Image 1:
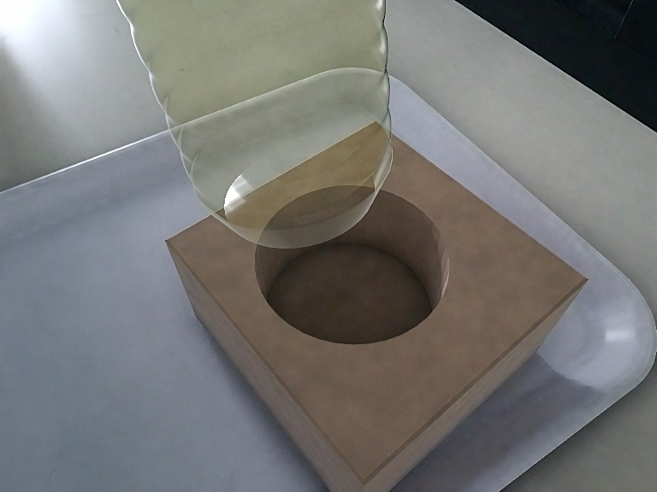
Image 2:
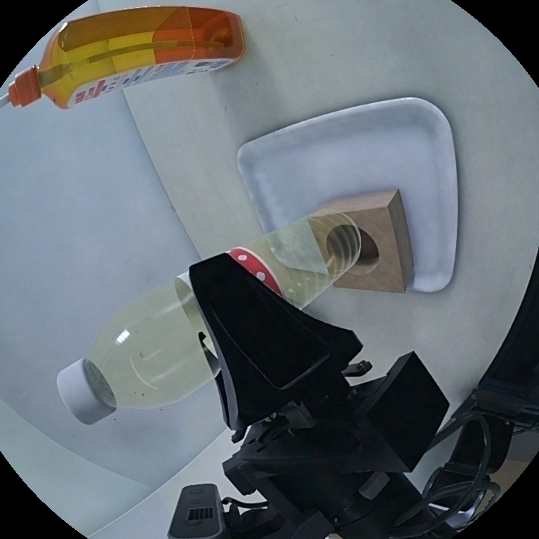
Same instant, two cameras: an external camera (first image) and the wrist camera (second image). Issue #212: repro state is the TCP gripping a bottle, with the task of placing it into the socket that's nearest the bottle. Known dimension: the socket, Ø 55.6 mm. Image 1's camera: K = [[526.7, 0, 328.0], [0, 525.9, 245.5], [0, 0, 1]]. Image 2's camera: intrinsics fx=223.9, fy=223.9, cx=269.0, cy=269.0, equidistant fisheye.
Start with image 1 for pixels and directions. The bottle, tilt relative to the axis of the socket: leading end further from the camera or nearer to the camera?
Nearer
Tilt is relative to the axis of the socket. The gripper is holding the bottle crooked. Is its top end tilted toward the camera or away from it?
away
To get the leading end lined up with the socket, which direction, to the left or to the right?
Right
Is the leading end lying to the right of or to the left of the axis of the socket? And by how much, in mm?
Left, 15.1 mm
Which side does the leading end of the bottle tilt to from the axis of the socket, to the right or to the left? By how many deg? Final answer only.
Right, 7 degrees
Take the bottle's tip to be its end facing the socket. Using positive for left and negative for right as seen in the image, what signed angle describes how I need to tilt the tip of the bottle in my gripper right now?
7°
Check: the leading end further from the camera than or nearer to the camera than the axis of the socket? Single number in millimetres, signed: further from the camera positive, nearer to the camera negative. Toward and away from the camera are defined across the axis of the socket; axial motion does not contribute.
15.5
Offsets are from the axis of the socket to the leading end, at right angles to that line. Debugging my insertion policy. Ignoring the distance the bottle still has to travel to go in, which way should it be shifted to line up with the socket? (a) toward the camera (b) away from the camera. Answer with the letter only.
a
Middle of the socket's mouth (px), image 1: (351, 256)
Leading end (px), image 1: (298, 193)
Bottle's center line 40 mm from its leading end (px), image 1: (270, 64)
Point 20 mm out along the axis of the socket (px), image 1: (354, 210)
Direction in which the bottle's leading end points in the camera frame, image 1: [0.12, 0.68, 0.72]
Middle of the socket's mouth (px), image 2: (351, 251)
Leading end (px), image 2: (338, 236)
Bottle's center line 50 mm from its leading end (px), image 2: (303, 258)
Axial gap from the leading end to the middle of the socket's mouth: 9.9 mm
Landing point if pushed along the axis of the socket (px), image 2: (343, 230)
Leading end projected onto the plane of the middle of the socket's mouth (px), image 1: (300, 215)
